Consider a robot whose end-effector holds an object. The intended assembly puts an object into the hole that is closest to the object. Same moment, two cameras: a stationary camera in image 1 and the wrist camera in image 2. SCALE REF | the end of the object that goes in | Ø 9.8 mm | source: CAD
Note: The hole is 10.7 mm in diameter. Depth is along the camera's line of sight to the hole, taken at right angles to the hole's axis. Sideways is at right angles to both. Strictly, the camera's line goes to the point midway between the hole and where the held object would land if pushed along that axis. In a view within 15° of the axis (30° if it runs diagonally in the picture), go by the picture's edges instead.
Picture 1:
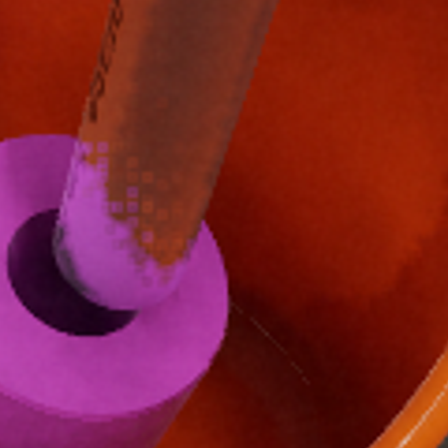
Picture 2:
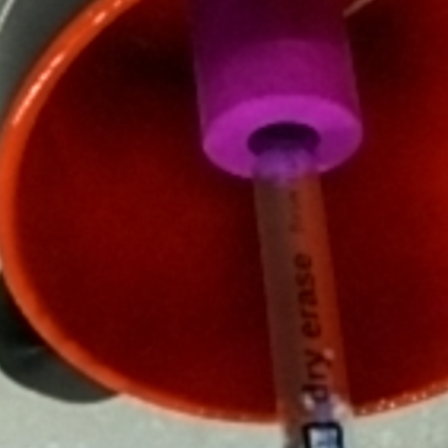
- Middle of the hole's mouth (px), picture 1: (77,272)
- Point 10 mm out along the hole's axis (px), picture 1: (115,202)
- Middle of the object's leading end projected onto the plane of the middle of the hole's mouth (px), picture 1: (110,271)
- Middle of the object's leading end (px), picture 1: (119,254)
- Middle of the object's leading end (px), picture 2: (284,164)
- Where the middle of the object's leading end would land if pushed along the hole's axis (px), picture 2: (282,149)
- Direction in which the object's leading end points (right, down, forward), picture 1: [-0.25, 0.33, 0.91]
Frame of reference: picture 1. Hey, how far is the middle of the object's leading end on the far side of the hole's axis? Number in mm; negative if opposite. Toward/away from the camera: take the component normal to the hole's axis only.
1
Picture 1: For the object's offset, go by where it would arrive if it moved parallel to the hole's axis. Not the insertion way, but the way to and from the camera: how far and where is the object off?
1 mm too far from the camera
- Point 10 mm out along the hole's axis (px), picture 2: (290,199)
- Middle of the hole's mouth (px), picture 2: (283,141)
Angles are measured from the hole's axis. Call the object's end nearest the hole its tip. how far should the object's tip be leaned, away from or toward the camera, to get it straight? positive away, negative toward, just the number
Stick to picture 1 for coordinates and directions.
-6°
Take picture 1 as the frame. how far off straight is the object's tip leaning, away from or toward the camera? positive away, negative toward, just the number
+6°
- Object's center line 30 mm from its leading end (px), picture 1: (186,27)
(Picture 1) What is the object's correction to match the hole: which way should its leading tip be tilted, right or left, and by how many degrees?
Left, 6 degrees
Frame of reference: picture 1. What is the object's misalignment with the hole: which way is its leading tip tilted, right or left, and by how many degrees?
Right, 6 degrees
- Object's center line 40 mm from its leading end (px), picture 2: (312,394)
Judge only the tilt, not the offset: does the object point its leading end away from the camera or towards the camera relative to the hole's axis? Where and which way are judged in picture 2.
Away
